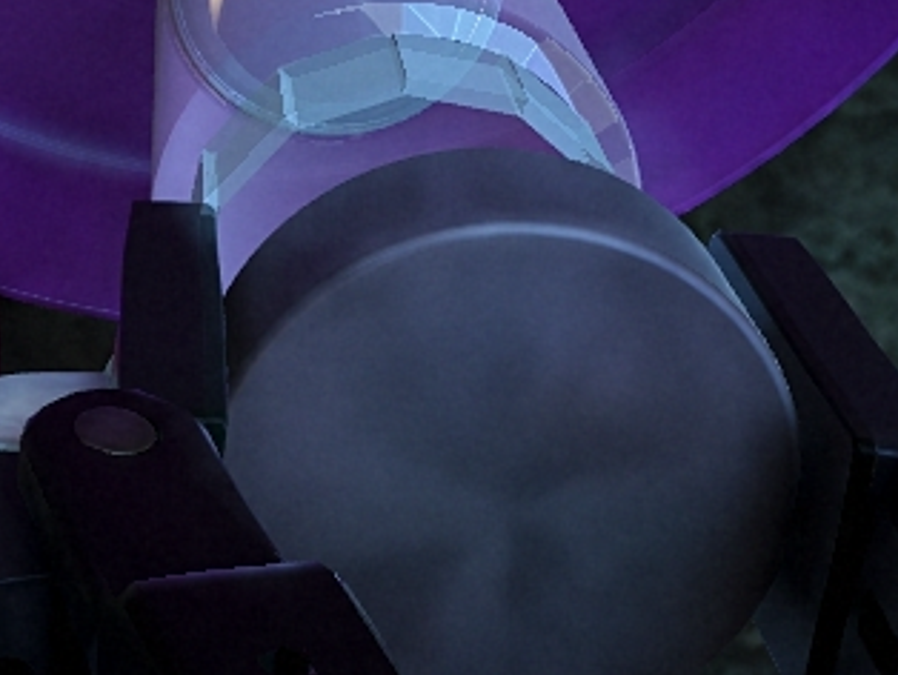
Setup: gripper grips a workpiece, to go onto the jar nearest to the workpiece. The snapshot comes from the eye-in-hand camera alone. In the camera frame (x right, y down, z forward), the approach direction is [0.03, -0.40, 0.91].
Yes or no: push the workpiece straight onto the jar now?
No. Shift the workpiece 0.002 m left and 0.006 m toward the camera. Then slide it straight on.
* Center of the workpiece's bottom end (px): (469, 405)
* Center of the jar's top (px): (411, 297)
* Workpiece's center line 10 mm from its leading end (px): (489, 468)
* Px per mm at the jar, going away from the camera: 11.2
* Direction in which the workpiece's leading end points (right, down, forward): [0.01, -0.38, 0.92]
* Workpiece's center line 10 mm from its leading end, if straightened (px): (487, 471)
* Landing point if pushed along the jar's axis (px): (456, 354)
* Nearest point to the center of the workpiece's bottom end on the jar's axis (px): (423, 345)
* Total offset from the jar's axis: 0.006 m
